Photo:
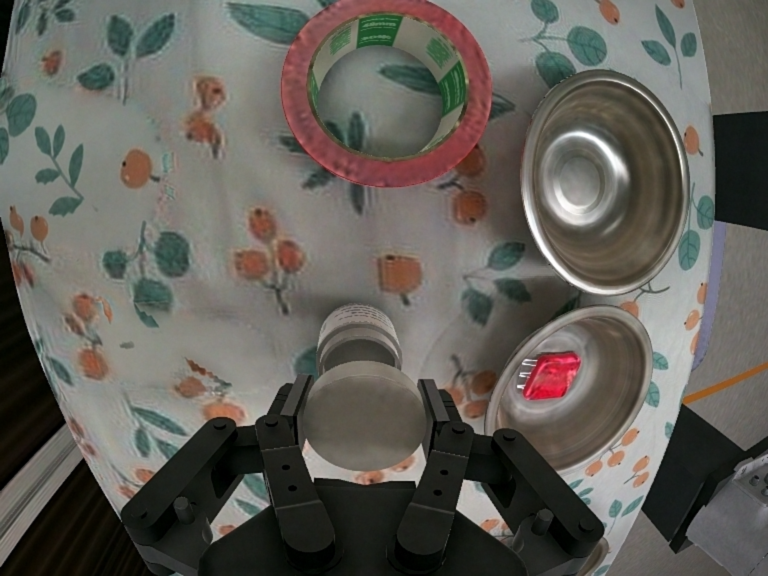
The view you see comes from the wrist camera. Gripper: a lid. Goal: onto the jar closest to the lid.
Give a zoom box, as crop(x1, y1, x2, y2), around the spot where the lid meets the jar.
crop(280, 320, 460, 500)
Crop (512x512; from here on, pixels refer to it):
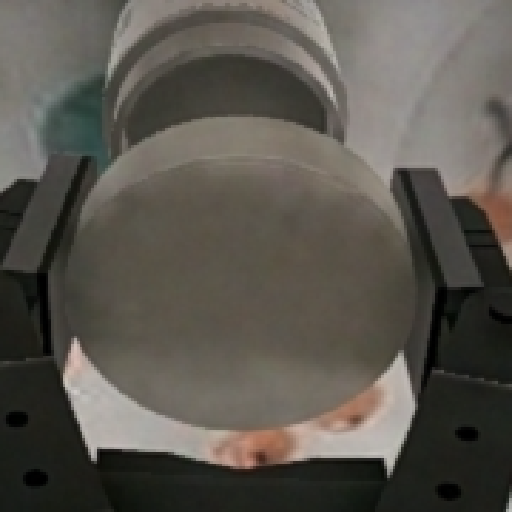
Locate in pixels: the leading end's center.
(241, 260)
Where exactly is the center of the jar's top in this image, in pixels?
(228, 152)
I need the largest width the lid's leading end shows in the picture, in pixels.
331 px
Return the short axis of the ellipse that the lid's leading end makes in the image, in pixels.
268 px
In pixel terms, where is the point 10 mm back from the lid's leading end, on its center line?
(240, 299)
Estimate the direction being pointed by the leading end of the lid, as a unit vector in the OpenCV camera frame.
[-0.04, -0.28, 0.96]
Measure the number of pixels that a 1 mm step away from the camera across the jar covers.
4.8
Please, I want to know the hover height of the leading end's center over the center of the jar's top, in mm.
35.5 mm
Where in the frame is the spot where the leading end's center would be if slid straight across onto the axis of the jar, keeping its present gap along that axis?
(236, 259)
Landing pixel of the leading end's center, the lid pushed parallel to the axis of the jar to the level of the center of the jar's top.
(231, 153)
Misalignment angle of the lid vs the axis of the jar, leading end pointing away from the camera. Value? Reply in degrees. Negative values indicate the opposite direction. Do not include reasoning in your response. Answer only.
-1.3
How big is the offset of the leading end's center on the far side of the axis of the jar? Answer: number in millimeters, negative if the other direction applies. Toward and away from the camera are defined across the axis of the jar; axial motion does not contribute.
0.3
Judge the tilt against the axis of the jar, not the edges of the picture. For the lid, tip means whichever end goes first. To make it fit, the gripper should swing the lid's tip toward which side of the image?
Left
